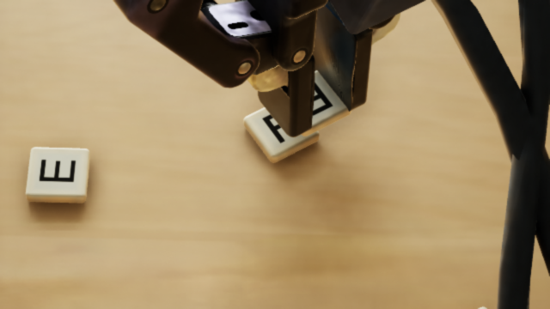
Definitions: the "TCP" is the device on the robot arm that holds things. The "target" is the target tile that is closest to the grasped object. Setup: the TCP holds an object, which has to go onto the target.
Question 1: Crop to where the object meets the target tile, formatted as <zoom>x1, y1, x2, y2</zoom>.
<zoom>160, 10, 400, 250</zoom>
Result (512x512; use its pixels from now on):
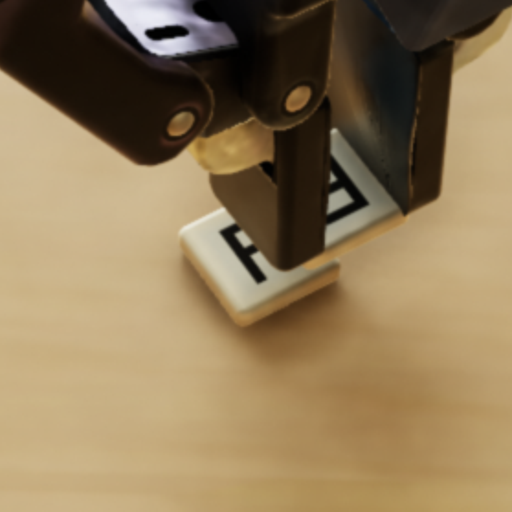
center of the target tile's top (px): (260, 246)
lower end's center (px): (325, 204)
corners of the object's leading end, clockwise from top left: (240, 186), (343, 135), (411, 223), (306, 275)
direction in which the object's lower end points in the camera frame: [-0.04, 0.54, 0.84]
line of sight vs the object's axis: 34.9°
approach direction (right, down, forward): [-0.05, 0.53, 0.84]
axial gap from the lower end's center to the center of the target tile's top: 7.0 mm
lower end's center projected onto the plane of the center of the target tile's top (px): (322, 230)
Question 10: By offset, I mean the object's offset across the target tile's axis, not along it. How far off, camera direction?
4.2 mm too far from the camera.
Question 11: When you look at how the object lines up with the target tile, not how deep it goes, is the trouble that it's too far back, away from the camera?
Yes
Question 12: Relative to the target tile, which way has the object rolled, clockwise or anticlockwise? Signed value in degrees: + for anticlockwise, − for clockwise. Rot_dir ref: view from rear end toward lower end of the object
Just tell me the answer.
-0.5
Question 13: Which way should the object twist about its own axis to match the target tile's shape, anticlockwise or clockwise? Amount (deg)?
0.5° anticlockwise
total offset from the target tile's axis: 10.1 mm
